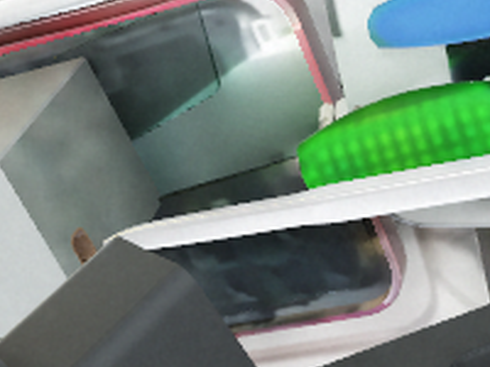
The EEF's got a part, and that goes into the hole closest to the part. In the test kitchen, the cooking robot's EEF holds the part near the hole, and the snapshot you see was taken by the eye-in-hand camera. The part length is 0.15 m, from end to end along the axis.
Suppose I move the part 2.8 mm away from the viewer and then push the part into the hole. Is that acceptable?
No. That move goes the wrong way. Tilt the part's back end 11 deg away from the viewer, pivoting on its leading end. Move the part 2.8 mm toward the viewer. Then push it straight in.
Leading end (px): [103, 244]
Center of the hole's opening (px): [85, 249]
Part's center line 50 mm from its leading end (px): [316, 206]
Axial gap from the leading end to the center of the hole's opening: 2.1 mm
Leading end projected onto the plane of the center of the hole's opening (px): [94, 246]
